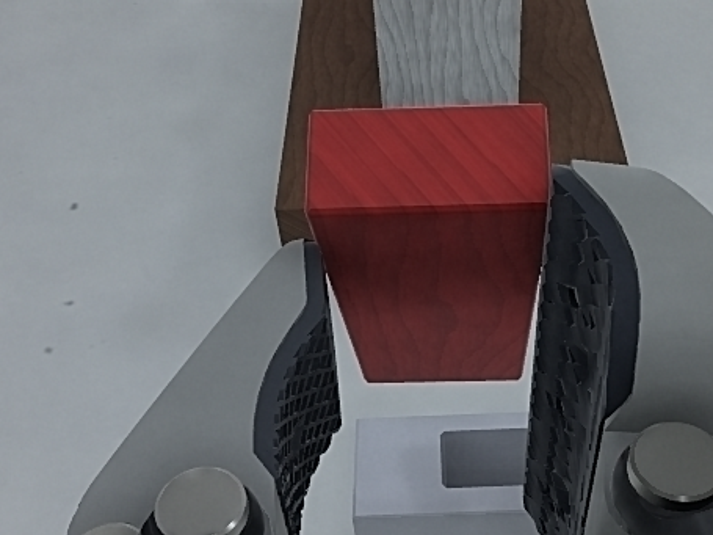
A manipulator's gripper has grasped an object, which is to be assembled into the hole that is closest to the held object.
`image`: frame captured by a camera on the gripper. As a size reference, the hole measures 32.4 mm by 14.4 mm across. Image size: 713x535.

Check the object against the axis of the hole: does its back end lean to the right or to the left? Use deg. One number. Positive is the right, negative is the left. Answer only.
1
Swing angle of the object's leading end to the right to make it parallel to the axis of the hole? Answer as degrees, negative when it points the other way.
1
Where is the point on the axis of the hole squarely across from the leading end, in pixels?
(525, 358)
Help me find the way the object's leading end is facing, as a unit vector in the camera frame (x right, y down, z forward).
[0.05, 0.35, 0.93]
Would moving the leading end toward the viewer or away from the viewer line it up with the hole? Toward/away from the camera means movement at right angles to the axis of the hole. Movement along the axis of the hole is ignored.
Away
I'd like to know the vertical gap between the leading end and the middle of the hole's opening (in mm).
29
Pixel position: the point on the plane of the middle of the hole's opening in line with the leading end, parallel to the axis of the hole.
(447, 466)
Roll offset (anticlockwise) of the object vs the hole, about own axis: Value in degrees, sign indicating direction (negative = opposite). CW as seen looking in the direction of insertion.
-2
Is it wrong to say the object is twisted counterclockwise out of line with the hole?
Yes
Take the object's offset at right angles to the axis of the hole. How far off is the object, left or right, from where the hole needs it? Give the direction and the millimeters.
15 mm left
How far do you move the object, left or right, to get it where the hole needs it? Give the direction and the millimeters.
15 mm right
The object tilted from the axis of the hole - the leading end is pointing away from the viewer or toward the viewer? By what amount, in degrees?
21 degrees away
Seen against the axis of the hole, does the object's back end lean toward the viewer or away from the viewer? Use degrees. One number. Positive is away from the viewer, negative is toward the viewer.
-21
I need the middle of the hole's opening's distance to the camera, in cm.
20.1 cm
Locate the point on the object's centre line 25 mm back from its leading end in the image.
(438, 311)
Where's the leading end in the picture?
(443, 369)
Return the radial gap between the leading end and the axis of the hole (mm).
15
